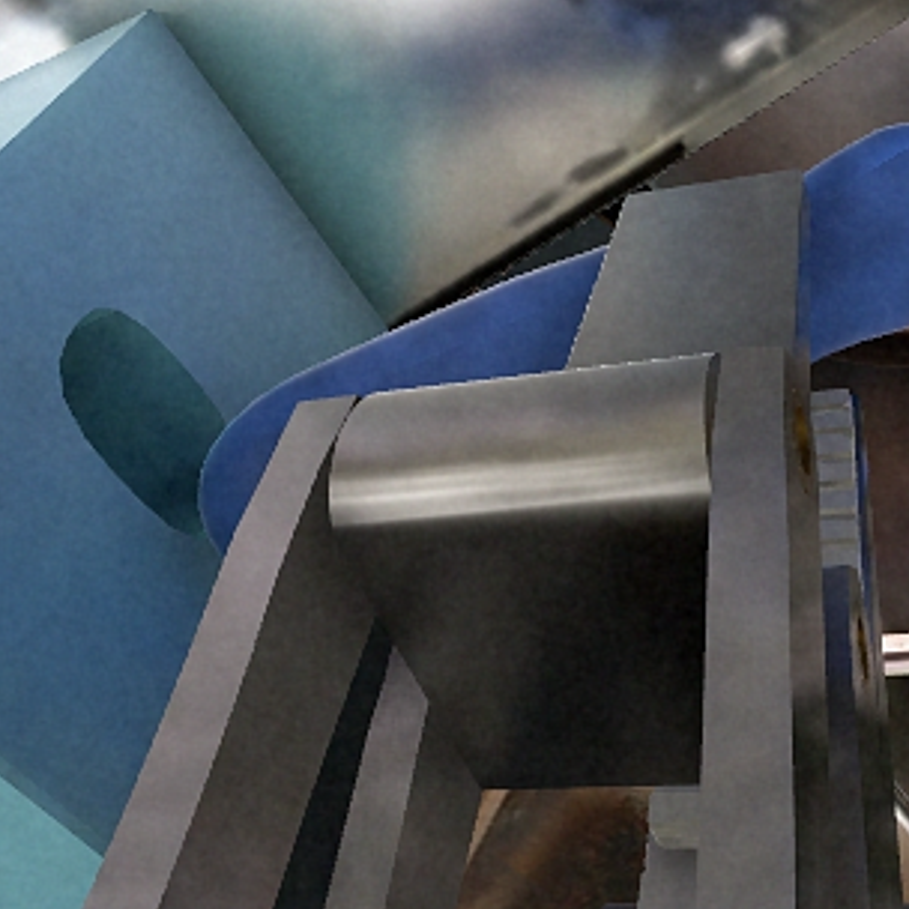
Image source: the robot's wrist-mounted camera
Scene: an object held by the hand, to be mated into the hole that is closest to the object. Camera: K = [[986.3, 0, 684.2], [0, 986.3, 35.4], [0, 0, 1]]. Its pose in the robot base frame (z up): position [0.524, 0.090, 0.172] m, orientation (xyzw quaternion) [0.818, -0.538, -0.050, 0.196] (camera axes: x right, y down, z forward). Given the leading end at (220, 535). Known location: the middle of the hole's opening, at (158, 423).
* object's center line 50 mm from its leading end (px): (591, 367)
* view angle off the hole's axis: 55°
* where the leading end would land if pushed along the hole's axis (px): (191, 548)
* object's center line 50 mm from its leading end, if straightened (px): (579, 373)
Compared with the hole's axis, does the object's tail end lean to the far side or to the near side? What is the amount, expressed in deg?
far side, 14°
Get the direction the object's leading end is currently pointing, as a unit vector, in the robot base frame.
[-0.63, 0.75, 0.19]
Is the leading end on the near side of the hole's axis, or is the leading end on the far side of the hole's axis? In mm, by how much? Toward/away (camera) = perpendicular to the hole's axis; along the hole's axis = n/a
near side, 1.1 mm
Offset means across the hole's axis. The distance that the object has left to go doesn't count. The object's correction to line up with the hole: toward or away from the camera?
Away
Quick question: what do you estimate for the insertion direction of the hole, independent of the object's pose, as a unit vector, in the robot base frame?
[-0.75, 0.66, 0.00]
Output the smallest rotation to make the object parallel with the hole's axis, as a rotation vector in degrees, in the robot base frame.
[-7, -8, 9]
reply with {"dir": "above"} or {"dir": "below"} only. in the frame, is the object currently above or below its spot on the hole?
{"dir": "below"}
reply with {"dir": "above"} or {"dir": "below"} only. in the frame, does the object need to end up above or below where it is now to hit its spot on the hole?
{"dir": "above"}
